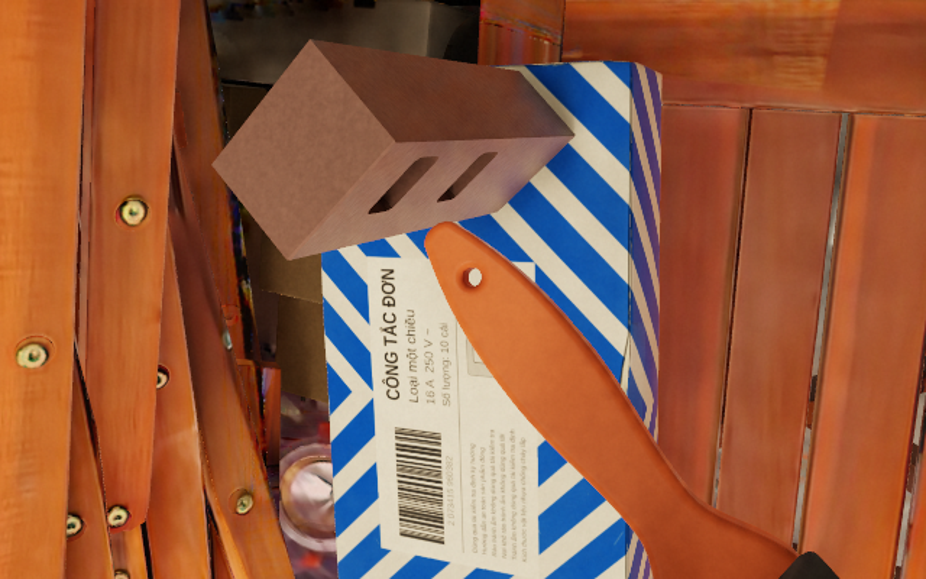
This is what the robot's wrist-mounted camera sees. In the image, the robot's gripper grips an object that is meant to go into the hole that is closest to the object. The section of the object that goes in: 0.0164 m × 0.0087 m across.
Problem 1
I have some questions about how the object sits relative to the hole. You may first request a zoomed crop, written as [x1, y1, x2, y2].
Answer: [290, 50, 700, 460]
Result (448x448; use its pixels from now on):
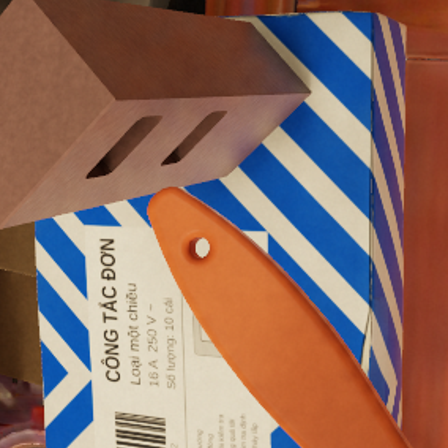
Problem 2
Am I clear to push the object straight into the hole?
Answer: Not yet. Turn the object 15 degrees anticlockwise, as seen from its tail end. Move the object 2 mm further from the camera. Then slide it straight in.
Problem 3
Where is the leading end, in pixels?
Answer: (159, 193)
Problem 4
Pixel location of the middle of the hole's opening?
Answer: (124, 147)
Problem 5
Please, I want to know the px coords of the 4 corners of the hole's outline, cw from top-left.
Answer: (140, 116), (166, 114), (109, 174), (82, 179)
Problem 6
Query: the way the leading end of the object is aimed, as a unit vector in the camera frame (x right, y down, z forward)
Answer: [-0.62, -0.77, 0.16]
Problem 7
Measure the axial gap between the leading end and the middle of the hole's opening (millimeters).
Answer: 14
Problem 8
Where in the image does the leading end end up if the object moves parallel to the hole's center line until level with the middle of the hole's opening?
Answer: (120, 147)
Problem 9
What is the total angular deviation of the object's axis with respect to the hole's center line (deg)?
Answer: 1
